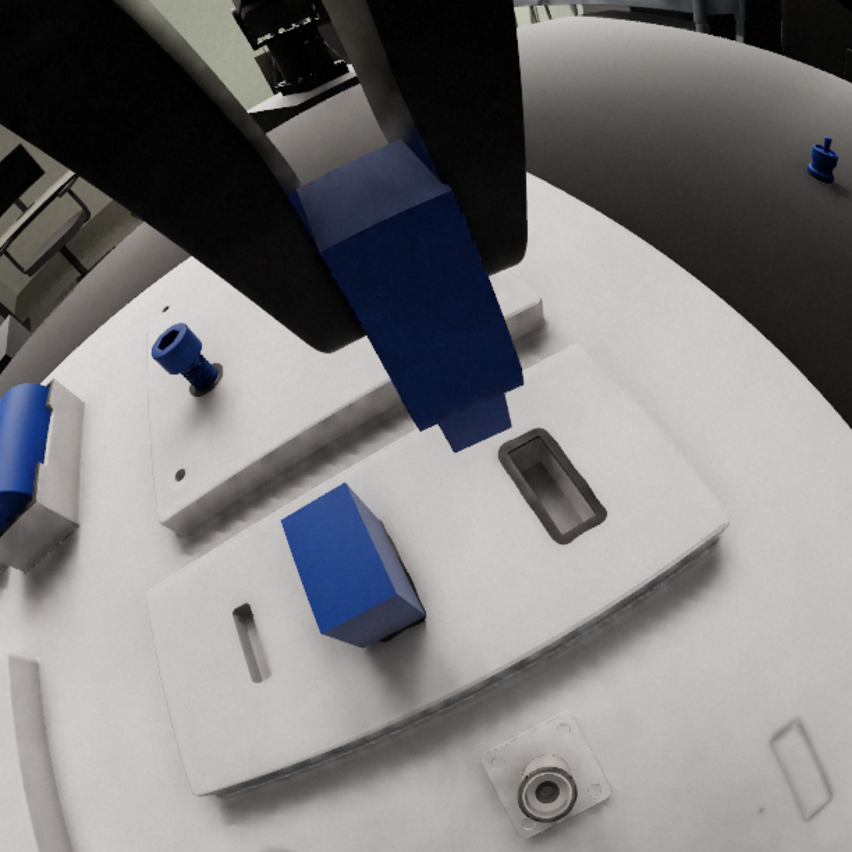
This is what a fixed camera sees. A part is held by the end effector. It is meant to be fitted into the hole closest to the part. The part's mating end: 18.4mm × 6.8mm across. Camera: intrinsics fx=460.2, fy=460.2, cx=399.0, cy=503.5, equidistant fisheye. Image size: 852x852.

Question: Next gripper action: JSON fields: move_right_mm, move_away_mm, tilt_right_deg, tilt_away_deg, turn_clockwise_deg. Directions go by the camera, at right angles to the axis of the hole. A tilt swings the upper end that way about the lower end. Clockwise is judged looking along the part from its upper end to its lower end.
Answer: {"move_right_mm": 11.3, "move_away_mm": 2.5, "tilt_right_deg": 1, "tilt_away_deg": 8, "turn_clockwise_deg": -8}
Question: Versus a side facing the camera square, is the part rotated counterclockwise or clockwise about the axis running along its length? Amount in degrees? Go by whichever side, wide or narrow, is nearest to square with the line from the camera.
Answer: 3° counterclockwise
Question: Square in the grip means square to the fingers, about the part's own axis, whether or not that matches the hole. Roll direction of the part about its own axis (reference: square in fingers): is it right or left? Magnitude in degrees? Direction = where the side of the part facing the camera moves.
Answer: 1° right
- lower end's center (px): (451, 374)
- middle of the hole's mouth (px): (550, 482)
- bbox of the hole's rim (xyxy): [505, 434, 597, 535]
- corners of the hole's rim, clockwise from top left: (505, 453), (538, 434), (597, 514), (562, 535)
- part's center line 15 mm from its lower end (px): (413, 288)
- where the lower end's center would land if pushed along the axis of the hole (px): (491, 503)
